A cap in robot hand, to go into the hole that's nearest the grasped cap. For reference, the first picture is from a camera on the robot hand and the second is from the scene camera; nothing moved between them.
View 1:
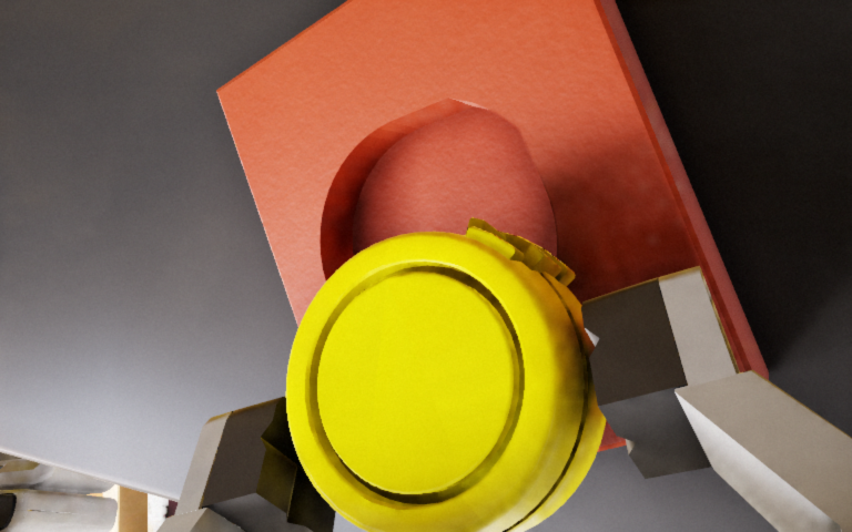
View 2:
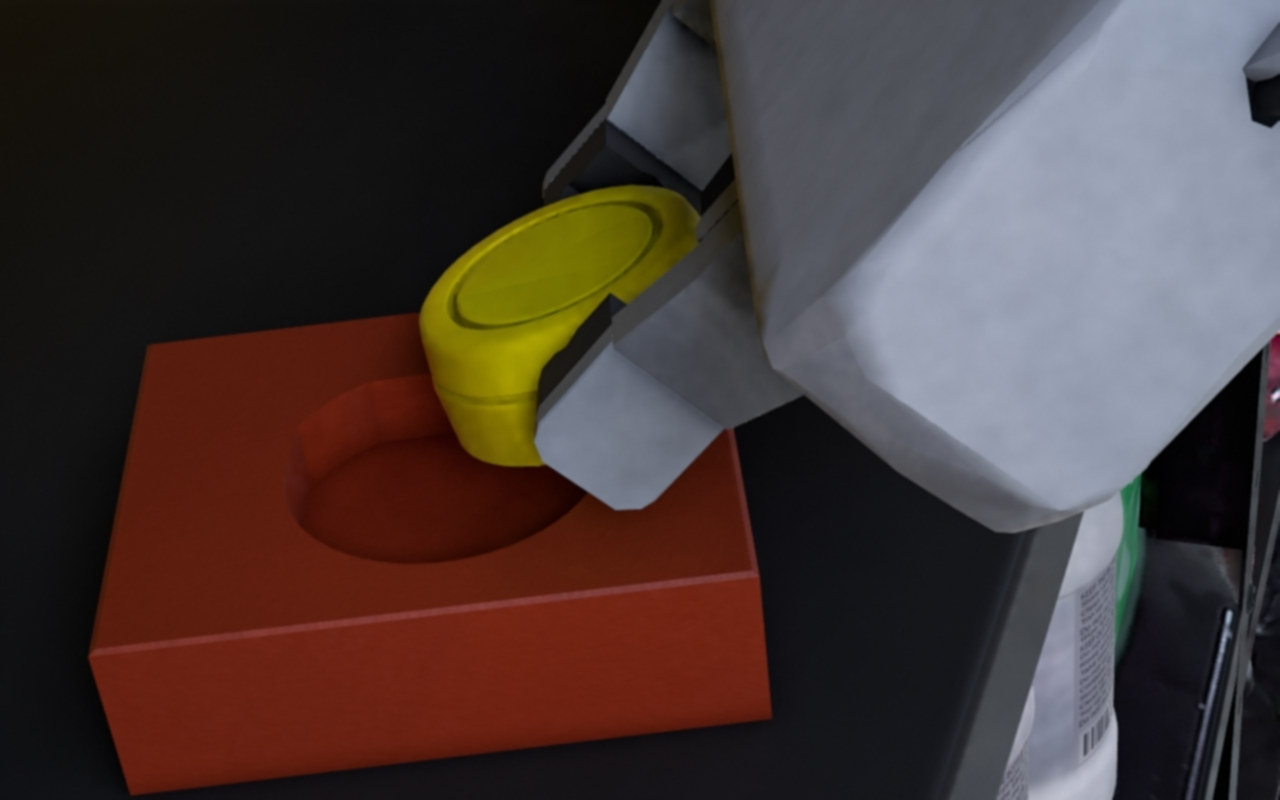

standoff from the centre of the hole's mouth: 10 mm
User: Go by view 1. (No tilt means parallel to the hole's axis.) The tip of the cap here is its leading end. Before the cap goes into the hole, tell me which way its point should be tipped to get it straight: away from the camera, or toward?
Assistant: Toward
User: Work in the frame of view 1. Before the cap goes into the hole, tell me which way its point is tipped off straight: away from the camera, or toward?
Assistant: Away
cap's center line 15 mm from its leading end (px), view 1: [422, 373]
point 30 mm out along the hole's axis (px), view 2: [405, 276]
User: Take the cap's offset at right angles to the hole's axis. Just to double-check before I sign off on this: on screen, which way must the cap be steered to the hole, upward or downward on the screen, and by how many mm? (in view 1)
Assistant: Upward, 24 mm
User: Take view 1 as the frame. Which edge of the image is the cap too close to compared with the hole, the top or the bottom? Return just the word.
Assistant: bottom
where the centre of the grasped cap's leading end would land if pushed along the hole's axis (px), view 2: [606, 429]
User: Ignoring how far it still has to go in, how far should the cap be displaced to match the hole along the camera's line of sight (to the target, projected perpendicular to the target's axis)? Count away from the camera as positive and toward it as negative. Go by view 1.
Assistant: +4 mm
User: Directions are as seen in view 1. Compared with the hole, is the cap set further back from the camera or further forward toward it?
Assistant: Further forward
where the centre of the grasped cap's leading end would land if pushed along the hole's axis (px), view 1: [490, 367]
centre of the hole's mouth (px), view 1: [430, 238]
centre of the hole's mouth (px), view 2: [438, 458]
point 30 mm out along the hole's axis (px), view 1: [327, 248]
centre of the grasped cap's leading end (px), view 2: [599, 371]
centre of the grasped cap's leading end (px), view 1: [466, 381]
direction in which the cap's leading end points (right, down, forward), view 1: [0.44, 0.22, 0.87]
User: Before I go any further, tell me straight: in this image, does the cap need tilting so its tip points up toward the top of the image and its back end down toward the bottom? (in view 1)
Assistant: Yes
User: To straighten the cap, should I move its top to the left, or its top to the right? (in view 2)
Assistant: Top to the right
